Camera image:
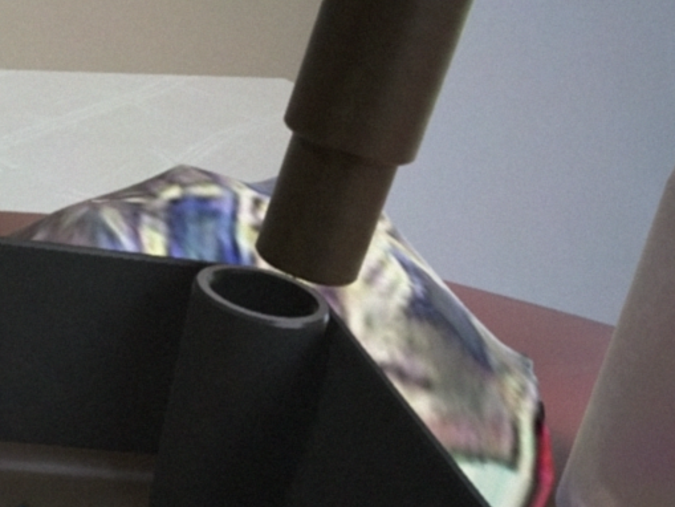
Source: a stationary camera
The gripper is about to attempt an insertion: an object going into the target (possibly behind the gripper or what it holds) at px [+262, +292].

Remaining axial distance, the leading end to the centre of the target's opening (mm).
4.7 mm

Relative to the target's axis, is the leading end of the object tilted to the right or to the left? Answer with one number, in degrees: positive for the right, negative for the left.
-3.6

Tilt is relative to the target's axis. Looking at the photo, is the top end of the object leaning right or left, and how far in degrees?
Right, 3.6°

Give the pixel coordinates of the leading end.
(304, 265)

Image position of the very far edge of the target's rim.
(268, 274)

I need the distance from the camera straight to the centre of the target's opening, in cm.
16.3 cm

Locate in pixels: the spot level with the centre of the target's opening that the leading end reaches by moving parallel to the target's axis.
(295, 297)

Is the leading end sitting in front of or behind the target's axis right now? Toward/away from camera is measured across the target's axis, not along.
behind

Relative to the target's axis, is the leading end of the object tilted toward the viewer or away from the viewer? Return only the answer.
toward

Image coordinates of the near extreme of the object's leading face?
(300, 281)

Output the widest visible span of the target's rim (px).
110

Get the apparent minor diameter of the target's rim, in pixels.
39

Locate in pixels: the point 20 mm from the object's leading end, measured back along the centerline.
(355, 118)
